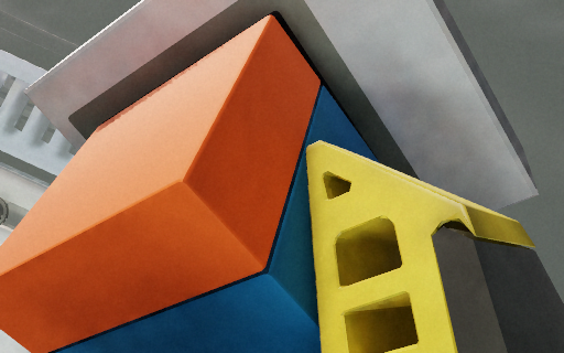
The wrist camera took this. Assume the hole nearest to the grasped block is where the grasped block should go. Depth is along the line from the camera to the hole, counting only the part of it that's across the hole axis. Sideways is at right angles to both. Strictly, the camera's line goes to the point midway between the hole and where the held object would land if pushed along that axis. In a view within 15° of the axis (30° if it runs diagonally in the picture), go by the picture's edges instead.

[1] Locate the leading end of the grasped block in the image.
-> (250, 163)

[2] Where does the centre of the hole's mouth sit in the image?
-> (249, 162)

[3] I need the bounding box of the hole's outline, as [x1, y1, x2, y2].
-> [97, 8, 405, 275]

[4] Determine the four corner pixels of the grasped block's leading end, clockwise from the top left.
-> (97, 126), (272, 11), (408, 201), (235, 269)

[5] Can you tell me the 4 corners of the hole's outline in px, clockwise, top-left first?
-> (97, 125), (277, 8), (405, 200), (230, 275)

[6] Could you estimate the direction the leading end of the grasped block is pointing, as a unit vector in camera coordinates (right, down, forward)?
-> [0.19, -0.60, 0.77]

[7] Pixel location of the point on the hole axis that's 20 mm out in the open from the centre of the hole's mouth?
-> (230, 209)

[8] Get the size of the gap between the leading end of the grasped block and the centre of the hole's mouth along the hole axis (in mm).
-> 4 mm

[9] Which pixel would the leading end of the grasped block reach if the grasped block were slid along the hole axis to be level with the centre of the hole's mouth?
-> (253, 154)

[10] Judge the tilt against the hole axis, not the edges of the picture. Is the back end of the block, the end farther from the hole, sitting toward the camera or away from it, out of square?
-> Away from it

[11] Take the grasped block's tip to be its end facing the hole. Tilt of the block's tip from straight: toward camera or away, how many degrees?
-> Toward, 5°

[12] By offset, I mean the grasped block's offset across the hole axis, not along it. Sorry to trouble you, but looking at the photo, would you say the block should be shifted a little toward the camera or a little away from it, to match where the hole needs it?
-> away

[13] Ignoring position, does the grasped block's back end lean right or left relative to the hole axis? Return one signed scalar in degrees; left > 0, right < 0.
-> 0

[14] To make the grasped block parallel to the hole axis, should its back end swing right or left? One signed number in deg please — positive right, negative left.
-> 0

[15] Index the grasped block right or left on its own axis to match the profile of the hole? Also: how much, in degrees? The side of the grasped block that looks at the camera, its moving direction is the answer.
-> Right, 1°

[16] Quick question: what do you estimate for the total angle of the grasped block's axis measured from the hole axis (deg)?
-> 5°

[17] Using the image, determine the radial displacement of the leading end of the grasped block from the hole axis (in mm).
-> 3 mm
